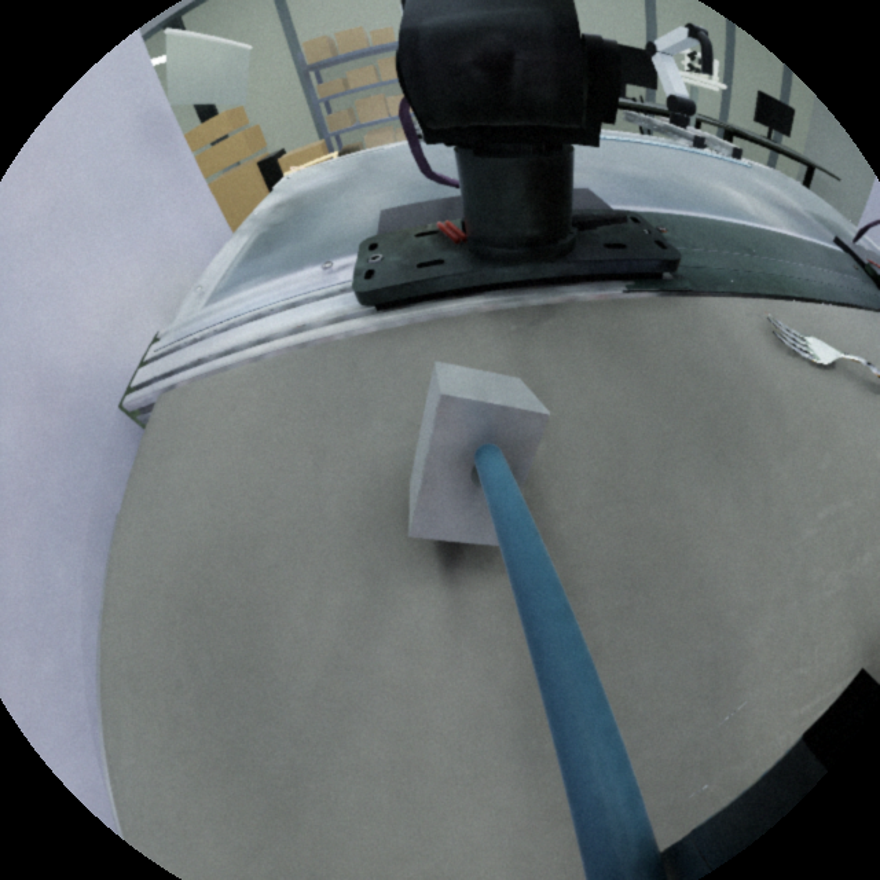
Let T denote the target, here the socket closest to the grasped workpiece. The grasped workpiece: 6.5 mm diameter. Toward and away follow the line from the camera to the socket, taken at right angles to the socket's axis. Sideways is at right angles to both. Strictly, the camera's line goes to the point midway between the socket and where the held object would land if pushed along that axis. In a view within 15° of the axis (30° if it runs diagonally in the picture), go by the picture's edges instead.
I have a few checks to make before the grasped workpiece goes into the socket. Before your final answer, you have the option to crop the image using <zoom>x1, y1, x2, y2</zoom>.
<zoom>410, 360, 600, 550</zoom>
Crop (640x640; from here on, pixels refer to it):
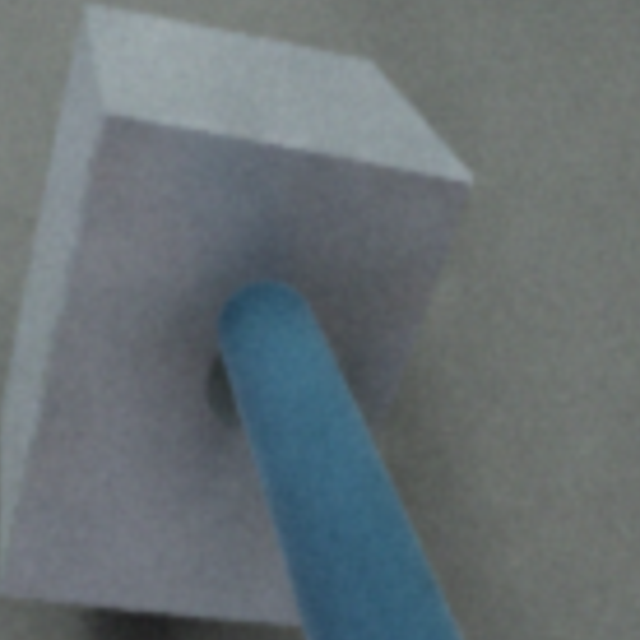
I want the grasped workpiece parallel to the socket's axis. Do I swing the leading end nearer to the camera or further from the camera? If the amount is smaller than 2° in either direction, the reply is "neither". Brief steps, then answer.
Leading end at [261, 318]
30 mm back along its center line: [366, 596]
If it were straight, that would be at [369, 627]
The difference has a component of 29.5 px nearer to the camera
At about 14.55 px/mm, that's 29.5 / 14.55 = 2.0 mm
Its back end leans asin(2.0 / 30) = 4° that way, so its leading end points further from the camera
So: Nearer
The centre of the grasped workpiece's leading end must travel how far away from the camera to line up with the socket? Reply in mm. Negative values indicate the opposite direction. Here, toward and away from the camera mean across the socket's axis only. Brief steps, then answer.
Leading end at [261, 318], socket at [268, 383]
Gap along the axis ≈ 0.4 mm
Pushed straight in, it lands at [260, 316]
Its miss has a component of 66.6 px nearer to the camera
Scale that way ≈ 12.11 px/mm
Offset = 66.6 / 12.11 = 5.5 mm
So: 5.5
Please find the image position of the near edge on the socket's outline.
[250, 332]
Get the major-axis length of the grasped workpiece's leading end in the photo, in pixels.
97
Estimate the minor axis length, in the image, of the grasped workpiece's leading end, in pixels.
86
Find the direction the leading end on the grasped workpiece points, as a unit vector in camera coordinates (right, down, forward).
[-0.05, -0.39, 0.92]
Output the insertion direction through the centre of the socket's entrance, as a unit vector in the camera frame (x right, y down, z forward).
[-0.06, -0.45, 0.89]
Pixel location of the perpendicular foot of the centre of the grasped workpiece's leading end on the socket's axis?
[269, 386]
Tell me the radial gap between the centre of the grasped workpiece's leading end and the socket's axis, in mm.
5.6
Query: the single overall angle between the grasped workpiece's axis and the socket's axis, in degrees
4
